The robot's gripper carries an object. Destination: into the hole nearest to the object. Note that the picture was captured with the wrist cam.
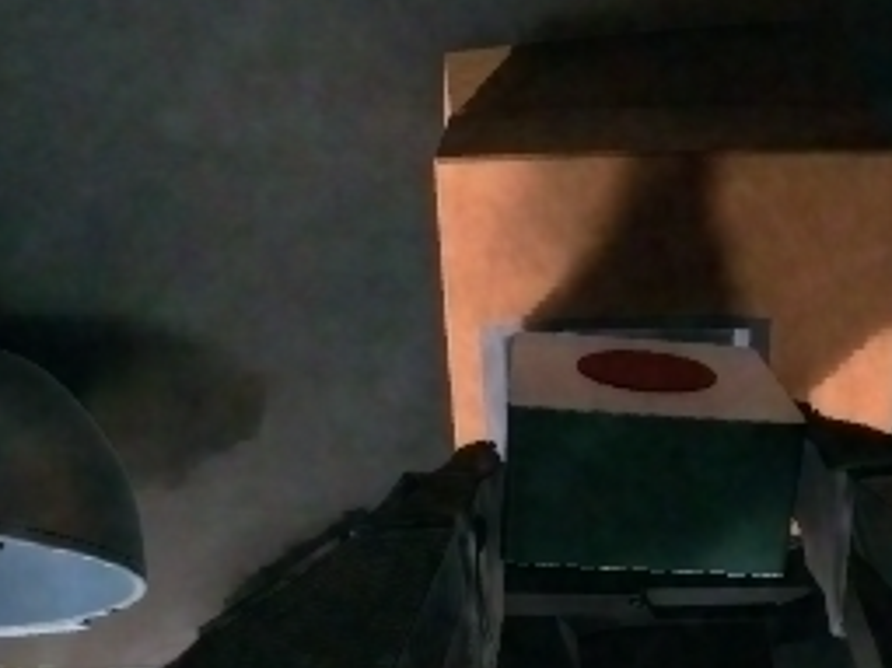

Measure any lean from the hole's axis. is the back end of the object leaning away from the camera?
no

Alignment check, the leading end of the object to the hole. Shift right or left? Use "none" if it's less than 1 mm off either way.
none

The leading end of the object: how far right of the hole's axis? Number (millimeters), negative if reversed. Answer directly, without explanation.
0.1

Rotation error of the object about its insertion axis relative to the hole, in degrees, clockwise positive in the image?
+6

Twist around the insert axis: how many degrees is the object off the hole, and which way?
6°, clockwise

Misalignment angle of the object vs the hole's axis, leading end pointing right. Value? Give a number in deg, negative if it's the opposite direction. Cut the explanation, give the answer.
-1

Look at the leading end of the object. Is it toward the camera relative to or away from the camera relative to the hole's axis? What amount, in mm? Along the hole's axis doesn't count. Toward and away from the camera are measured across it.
0.0 mm

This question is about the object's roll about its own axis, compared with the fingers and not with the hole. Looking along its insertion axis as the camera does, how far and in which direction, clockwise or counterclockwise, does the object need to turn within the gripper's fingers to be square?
It needs to turn 9° counterclockwise in the fingers.

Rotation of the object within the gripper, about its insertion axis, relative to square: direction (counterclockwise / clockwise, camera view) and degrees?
clockwise, 9°

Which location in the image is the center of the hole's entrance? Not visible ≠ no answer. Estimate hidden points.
(626, 396)

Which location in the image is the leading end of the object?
(628, 404)

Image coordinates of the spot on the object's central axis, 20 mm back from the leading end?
(639, 450)

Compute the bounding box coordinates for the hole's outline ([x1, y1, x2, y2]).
[501, 325, 749, 464]

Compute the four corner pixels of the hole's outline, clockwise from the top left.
(501, 333), (749, 325), (743, 455), (509, 464)

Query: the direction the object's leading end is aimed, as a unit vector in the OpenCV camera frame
[-0.04, -0.31, 0.95]

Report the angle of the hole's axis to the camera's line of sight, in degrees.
27

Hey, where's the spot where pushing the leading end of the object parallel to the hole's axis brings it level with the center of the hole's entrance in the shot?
(627, 396)
